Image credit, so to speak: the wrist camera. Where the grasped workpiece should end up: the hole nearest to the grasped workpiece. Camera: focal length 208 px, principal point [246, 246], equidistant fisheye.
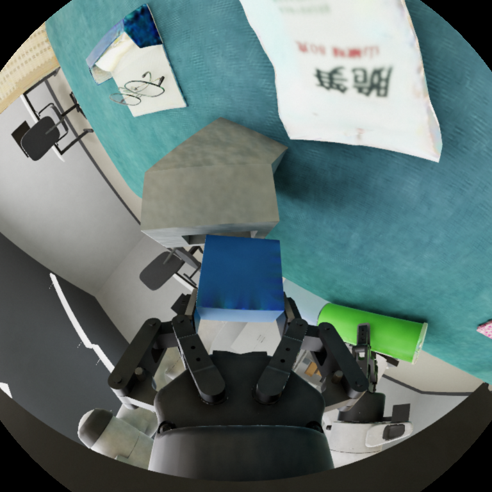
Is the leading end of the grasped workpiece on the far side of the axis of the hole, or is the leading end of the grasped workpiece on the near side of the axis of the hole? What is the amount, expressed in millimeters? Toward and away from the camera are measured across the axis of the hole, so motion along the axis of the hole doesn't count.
Hard to tell from this view: somewhere between 13 mm to the near side and 5 mm to the far side. A closer look or another angle would help.
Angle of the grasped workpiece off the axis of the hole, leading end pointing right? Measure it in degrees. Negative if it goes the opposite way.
+6
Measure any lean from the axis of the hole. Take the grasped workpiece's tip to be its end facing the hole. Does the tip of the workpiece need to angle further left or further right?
Further left
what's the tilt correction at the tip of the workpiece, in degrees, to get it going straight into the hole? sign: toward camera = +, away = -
+24°
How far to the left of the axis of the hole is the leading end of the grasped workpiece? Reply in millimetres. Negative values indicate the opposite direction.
-19
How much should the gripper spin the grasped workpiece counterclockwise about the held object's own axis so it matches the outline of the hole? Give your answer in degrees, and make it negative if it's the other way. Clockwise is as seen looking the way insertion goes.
+2
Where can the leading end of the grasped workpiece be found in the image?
[241, 249]
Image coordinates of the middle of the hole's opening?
[220, 238]
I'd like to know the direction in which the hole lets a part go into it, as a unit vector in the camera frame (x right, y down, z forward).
[-0.09, -0.98, 0.17]
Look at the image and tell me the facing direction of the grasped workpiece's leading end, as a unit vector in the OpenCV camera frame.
[0.01, -0.83, 0.56]
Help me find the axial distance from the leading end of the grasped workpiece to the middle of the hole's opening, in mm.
14
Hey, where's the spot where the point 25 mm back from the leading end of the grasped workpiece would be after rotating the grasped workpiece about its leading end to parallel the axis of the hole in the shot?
[243, 276]
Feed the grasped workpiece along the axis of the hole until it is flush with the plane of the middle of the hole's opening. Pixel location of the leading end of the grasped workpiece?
[240, 234]
